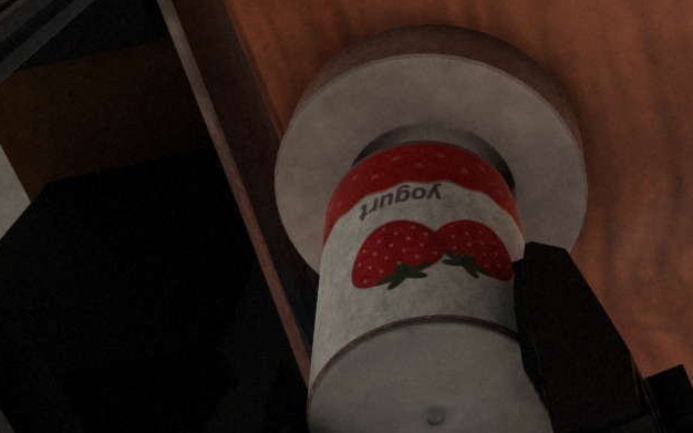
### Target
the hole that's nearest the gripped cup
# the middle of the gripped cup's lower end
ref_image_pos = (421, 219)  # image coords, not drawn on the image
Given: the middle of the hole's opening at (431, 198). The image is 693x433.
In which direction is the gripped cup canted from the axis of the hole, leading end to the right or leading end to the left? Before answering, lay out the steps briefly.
Leading end at (421, 219)
50 mm back along its center line: (432, 377)
If it were straight, that would be at (399, 372)
The difference has a component of 33.3 px to the right
At about 5.44 px/mm, that's 33.3 / 5.44 = 6.1 mm
Its rear end leans asin(6.1 / 50) = 7° that way, so its leading end points to the left
So: Left

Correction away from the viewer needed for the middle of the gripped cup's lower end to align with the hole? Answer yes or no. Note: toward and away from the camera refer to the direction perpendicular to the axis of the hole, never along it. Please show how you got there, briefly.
Leading end at (421, 219), hole at (431, 198)
Gap along the axis ≈ 28.6 mm
Pushed straight in, it lands at (431, 157)
Its miss has a component of 40.0 px toward the viewer
Scale that way ≈ 3.25 px/mm
Offset = 40.0 / 3.25 = 12.3 mm
So: Yes

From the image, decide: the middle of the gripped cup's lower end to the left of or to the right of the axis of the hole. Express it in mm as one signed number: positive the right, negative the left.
-1.5
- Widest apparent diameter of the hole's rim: 171 px
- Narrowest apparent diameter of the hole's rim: 143 px
